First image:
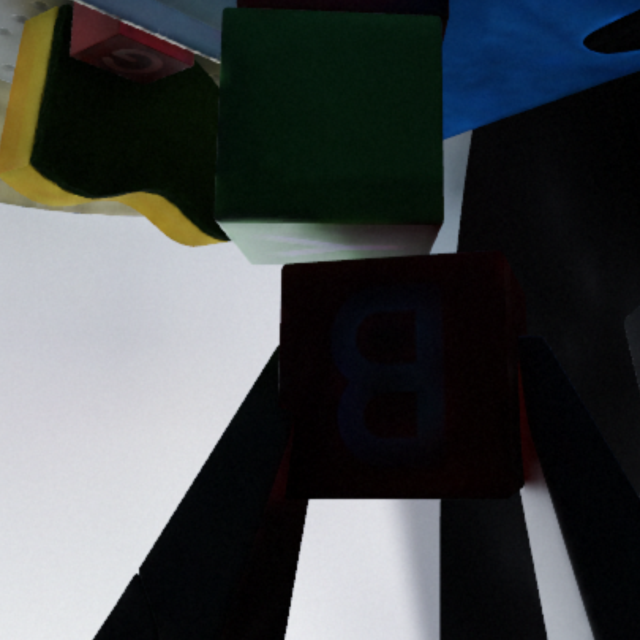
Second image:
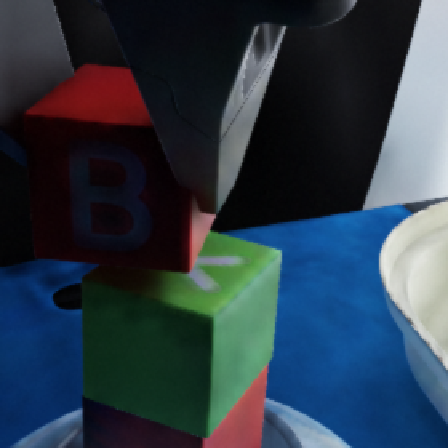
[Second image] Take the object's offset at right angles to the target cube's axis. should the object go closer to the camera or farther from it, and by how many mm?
closer to the camera, 5.6 mm
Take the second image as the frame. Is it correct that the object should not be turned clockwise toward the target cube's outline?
No
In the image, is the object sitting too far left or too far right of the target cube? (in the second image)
Left
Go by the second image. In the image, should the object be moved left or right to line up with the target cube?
Right
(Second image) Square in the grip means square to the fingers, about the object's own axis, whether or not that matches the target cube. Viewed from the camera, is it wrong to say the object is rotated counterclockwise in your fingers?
No
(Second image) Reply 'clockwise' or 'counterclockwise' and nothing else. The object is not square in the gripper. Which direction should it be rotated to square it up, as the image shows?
clockwise
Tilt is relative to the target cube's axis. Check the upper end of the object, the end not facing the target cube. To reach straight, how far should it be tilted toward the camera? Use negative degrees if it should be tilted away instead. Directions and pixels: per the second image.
-2°
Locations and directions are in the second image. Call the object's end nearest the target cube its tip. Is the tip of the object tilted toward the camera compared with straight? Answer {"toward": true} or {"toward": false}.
{"toward": false}
